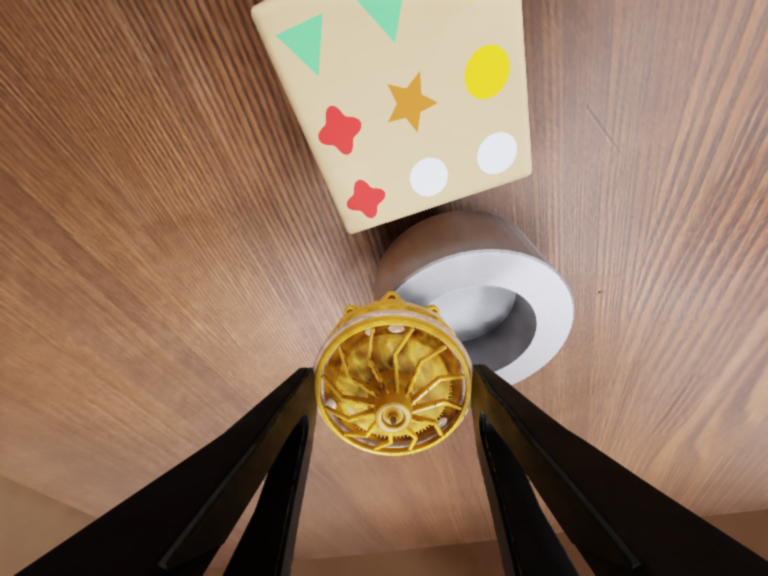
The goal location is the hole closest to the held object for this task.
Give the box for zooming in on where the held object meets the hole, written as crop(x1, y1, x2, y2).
crop(140, 146, 570, 576)
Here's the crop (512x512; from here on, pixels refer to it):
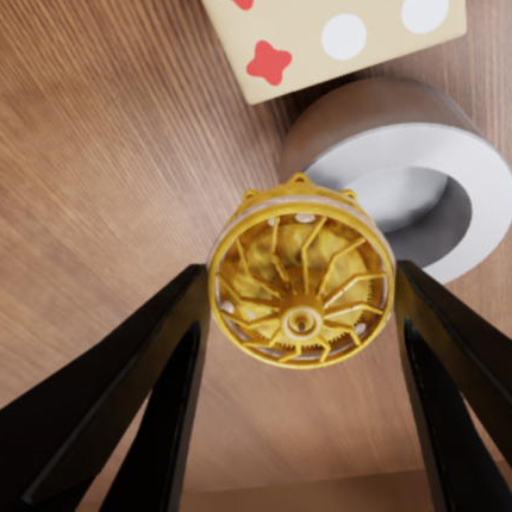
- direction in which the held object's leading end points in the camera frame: [0.01, -0.28, 0.96]

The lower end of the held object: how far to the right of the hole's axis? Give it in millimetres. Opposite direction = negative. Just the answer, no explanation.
-32.1

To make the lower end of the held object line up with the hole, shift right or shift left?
right
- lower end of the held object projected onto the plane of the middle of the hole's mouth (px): (298, 225)
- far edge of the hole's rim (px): (398, 275)

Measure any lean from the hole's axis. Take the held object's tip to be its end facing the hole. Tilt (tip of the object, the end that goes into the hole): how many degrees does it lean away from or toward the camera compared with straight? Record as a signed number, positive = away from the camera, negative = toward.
19°
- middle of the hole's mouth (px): (394, 227)

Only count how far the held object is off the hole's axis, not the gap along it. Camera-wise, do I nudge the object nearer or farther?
farther

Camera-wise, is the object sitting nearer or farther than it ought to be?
nearer
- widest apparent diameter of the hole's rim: 155 px
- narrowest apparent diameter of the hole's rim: 106 px
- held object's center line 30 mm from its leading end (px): (300, 307)
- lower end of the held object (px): (299, 247)
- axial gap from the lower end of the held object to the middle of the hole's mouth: 10.0 mm
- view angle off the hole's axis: 47 deg

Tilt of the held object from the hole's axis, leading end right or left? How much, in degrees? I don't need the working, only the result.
left, 3 deg

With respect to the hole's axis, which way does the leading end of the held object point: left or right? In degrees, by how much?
left, 3 deg
